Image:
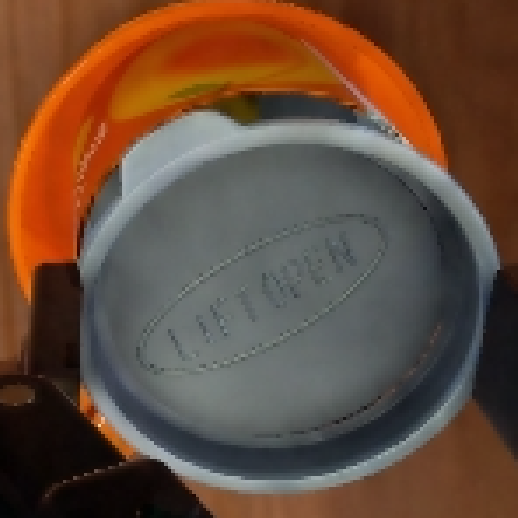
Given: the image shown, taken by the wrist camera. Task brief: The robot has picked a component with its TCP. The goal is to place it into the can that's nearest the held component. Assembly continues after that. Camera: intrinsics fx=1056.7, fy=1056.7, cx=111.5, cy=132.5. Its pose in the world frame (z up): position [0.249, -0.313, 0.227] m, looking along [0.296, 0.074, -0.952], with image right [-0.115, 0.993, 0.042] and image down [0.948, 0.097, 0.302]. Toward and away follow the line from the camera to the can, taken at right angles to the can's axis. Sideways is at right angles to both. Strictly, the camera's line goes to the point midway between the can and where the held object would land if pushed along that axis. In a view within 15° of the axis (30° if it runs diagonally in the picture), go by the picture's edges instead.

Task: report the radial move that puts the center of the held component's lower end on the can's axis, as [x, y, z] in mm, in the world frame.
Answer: [0.5, 0.1, 0.0]
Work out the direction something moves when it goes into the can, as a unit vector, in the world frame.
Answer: [0.00, 0.00, -1.00]
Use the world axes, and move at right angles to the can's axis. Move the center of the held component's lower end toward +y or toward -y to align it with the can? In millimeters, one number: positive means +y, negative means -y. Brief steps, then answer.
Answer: Move to the right ≈ -0.2 mm, along [-0.50, 0.87, 0.00]
Move away from the viewer ≈ 0.4 mm, along [0.87, 0.50, 0.00]
y: -0.2 × 0.87 + 0.4 × 0.5 = 0.0 mm
Answer: 0.0
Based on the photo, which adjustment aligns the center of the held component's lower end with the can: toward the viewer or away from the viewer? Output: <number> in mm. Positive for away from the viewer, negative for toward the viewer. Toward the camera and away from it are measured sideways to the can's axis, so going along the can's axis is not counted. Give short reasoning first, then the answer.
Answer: Leading end at [275, 292], can at [261, 263]
Gap along the axis ≈ 12.2 mm
Pushed straight in, it lands at [261, 260]
Its miss has a component of 2.4 px toward the viewer
Scale that way ≈ 5.29 px/mm
Offset = 2.4 / 5.29 = 0.5 mm
Answer: 0.5
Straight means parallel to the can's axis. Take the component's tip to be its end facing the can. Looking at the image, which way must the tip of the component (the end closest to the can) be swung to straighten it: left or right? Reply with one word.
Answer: left
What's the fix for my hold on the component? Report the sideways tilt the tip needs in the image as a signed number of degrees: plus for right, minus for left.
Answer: -3°
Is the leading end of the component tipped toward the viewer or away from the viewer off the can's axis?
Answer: Toward
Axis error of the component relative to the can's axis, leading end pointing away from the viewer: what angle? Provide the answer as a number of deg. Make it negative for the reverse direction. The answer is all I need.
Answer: -4
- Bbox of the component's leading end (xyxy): [88, 119, 462, 443]
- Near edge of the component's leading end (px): [207, 133]
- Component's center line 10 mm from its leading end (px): [286, 326]
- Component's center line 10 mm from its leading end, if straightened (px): [287, 322]
